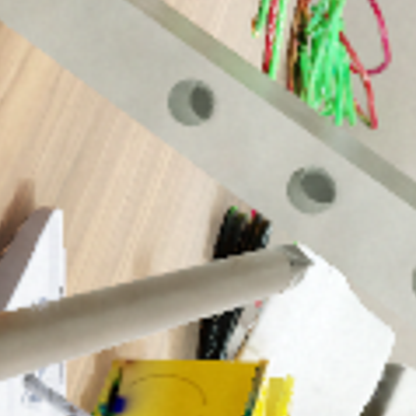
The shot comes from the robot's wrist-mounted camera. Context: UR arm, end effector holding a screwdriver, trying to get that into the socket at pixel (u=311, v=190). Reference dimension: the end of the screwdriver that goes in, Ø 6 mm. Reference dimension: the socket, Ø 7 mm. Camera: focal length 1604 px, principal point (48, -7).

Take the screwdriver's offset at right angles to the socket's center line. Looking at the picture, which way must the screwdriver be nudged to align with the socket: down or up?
Up
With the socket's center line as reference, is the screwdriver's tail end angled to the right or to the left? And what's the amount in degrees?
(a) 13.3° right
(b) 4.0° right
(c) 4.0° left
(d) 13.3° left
d
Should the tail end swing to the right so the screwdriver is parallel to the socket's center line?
yes
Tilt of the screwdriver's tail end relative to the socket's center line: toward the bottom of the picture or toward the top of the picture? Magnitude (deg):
up, 1.2°
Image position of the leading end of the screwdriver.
(308, 261)
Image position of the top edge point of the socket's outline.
(311, 165)
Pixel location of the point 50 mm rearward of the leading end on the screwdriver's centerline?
(158, 301)
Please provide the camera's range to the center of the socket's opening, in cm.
23.2 cm
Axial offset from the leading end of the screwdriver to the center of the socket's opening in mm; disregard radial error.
Hard to tell when looking along the axis: roughly 0 to 16 mm. A side view would settle it.
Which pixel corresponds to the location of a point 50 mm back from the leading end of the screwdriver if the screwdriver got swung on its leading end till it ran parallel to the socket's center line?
(264, 317)
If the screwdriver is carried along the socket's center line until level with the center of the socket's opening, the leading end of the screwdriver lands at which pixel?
(315, 252)
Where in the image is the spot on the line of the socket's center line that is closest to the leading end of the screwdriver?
(304, 196)
